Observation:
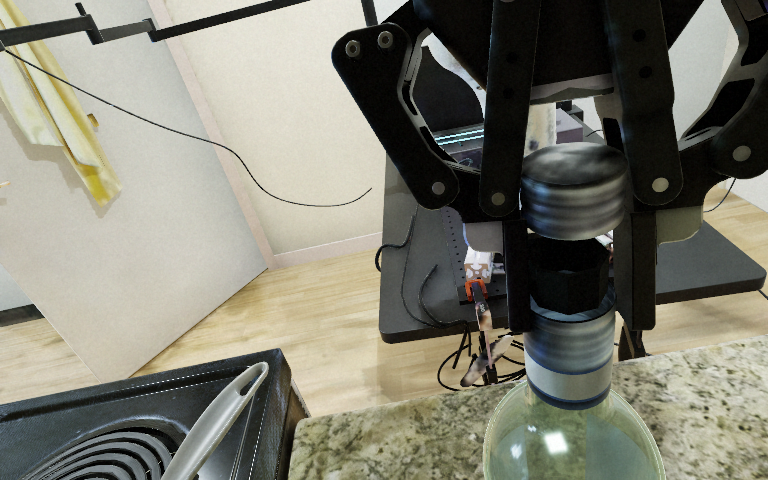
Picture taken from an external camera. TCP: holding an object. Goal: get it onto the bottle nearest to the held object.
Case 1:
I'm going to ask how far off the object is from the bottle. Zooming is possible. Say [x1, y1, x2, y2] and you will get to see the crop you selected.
[500, 150, 710, 360]
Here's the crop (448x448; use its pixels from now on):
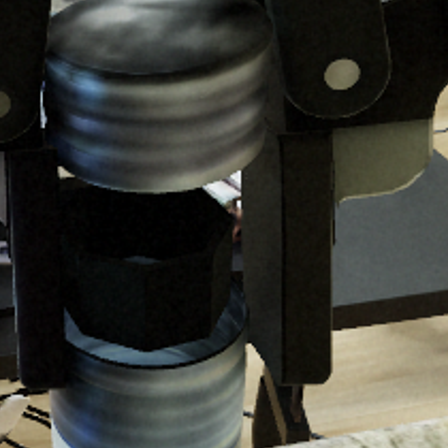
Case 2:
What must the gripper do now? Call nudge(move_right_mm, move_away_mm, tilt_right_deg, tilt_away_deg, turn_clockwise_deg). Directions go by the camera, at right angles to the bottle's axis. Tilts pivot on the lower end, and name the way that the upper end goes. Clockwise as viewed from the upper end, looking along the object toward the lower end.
nudge(-1.3, -8.1, 0, 1, 0)
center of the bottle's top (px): [141, 219]
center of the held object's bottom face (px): [150, 137]
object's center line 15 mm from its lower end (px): [151, 45]
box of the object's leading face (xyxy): [45, 89, 263, 195]
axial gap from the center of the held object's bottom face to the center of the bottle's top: 8.9 mm
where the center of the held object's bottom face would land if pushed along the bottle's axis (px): [150, 188]
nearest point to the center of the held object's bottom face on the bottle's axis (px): [140, 167]
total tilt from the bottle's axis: 1 degree
